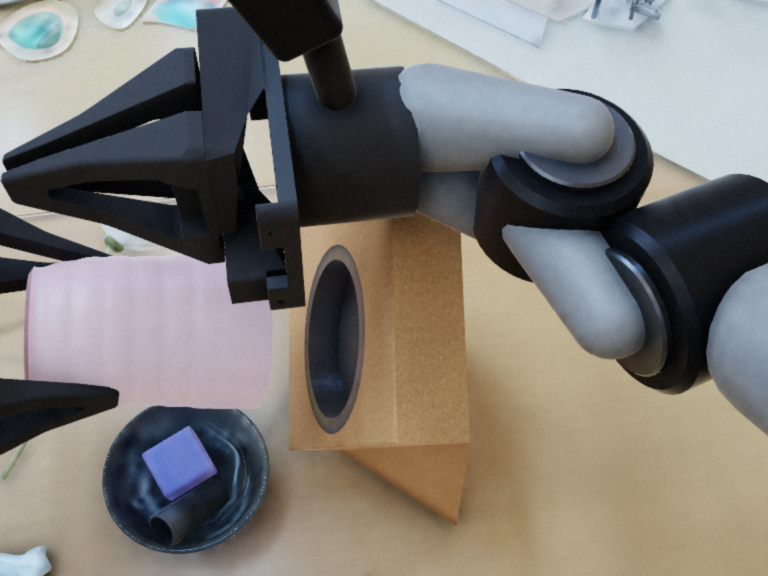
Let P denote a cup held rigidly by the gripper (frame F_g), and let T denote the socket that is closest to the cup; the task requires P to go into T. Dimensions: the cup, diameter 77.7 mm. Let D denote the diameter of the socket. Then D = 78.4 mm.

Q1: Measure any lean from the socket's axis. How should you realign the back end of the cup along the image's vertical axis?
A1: Tilt it up

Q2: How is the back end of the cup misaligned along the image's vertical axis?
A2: Tilted down

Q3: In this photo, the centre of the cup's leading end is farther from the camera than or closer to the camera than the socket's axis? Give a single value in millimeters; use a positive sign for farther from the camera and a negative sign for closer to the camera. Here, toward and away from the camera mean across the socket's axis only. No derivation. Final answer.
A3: +8.8

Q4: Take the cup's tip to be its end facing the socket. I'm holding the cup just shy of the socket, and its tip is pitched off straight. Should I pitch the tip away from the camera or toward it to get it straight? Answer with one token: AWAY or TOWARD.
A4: AWAY

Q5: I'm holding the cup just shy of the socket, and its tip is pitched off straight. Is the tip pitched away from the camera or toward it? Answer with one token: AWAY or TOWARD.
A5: TOWARD

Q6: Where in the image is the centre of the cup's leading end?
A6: (257, 328)

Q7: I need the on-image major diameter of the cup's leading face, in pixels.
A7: 159

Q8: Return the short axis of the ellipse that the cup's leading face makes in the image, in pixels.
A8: 30

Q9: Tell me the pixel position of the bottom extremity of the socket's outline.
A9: (328, 418)

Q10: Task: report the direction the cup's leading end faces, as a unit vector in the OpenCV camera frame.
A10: [0.94, 0.02, 0.33]

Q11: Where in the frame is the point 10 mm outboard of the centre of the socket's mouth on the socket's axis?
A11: (312, 337)

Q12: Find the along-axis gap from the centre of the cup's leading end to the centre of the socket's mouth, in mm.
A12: 35.5

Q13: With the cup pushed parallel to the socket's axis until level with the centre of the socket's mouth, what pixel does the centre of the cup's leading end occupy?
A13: (326, 331)

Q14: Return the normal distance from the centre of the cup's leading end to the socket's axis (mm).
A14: 9.5
